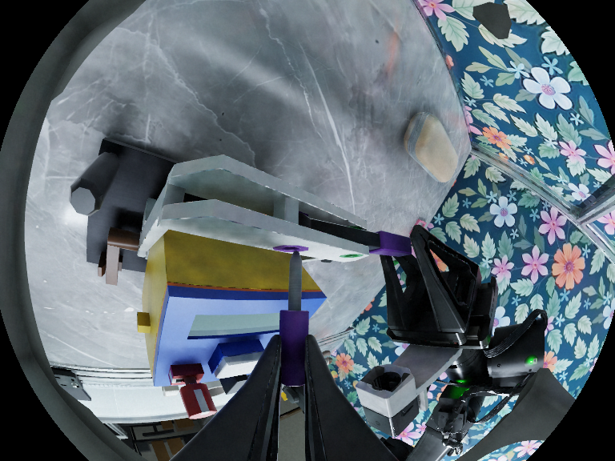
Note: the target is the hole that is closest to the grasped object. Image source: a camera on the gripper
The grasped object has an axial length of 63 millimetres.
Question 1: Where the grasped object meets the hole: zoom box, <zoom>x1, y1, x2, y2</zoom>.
<zoom>240, 220, 340, 320</zoom>
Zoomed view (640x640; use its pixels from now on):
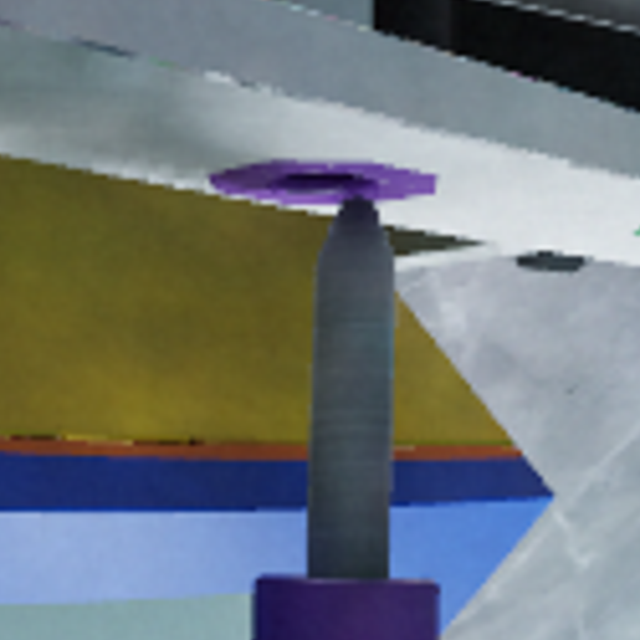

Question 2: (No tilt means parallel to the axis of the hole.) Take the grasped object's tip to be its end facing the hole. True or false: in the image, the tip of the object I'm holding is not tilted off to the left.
True

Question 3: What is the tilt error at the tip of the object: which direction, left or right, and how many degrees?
Right, 1.5°

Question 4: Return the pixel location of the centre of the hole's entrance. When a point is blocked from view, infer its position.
(324, 184)

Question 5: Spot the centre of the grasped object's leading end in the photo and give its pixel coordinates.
(357, 199)

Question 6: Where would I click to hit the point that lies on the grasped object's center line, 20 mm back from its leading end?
(350, 466)

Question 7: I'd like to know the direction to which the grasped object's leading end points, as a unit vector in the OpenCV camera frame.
[0.02, -0.94, 0.33]

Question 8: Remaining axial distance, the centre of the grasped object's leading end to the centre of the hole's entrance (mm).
1.1 mm

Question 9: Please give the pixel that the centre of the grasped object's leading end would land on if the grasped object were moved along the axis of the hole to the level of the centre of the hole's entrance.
(358, 184)
